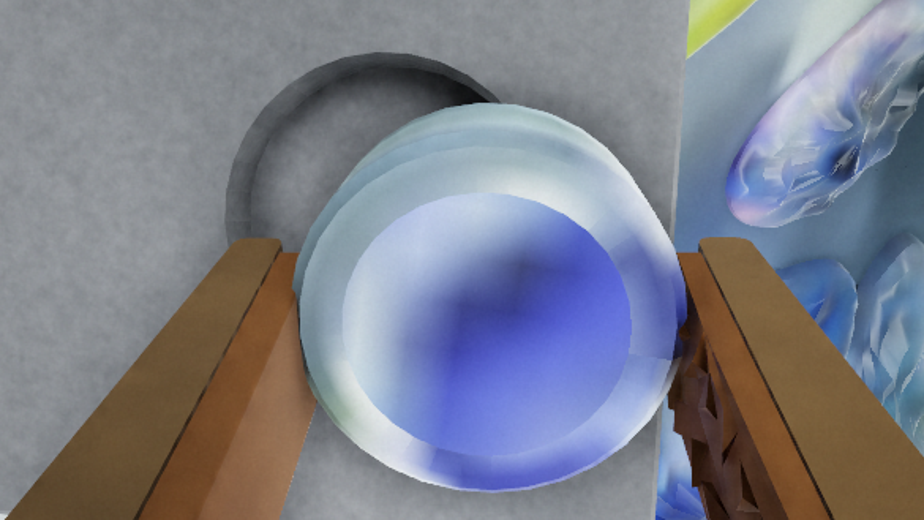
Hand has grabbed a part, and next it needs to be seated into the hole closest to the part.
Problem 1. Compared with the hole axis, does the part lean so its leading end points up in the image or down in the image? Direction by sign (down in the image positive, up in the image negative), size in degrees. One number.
-17

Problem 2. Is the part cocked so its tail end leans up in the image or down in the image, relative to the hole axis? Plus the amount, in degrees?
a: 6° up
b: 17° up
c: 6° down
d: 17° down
d

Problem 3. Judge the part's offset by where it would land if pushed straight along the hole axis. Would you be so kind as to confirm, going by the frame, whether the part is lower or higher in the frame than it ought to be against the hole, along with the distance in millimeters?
Lower, 5.0 mm

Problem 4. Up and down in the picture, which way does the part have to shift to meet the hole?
Up

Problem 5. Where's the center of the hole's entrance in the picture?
[383, 215]

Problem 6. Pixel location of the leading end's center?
[487, 269]

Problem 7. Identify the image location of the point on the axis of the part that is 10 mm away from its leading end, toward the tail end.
[485, 313]

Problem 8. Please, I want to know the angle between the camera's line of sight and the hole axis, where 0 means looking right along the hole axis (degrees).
9°

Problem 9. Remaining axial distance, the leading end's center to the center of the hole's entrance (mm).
Can't tell exactly when looking along the axis: about 4 to 15 mm. A look from the side would settle it.

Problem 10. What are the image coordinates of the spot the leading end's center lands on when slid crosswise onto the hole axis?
[374, 215]

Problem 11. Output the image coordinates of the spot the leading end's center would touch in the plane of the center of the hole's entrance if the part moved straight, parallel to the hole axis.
[488, 265]
